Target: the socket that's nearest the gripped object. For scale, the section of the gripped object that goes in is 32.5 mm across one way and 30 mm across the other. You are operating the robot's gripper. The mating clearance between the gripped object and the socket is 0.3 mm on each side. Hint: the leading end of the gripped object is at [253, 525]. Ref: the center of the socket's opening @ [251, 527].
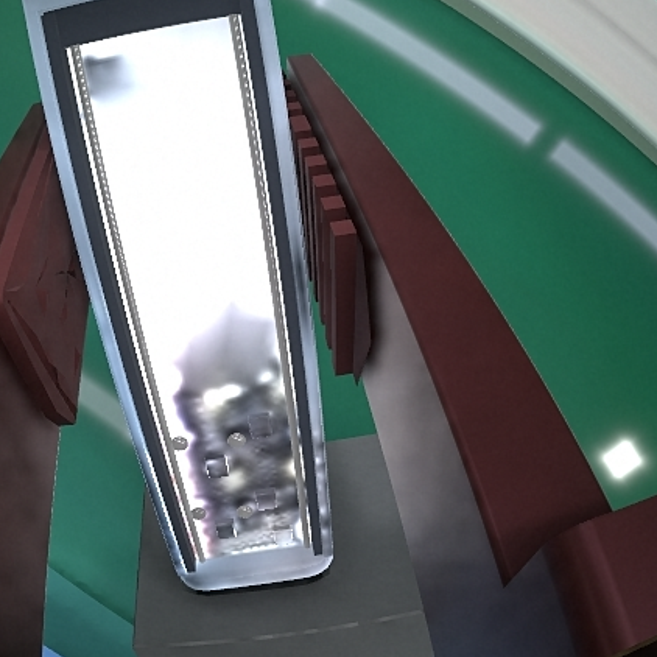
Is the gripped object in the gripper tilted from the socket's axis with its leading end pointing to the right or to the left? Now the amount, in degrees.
2 degrees right
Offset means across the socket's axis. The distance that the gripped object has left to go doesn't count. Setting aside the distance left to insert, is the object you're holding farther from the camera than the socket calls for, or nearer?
Nearer
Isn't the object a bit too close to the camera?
Yes
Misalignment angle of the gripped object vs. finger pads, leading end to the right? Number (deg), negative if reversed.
0
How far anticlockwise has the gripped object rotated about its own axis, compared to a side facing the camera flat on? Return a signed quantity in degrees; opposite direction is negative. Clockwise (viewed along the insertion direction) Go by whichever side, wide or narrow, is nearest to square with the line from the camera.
-4
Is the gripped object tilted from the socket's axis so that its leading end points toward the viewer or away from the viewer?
toward
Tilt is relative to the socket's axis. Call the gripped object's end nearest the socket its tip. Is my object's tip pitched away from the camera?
No.
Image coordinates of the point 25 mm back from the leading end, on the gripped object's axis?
[234, 433]
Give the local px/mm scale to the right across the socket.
4.6
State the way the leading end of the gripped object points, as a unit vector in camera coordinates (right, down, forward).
[0.16, 0.90, 0.39]
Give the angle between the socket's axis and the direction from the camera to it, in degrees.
37
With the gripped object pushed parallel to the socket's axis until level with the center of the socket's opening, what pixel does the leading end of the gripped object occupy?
[255, 538]
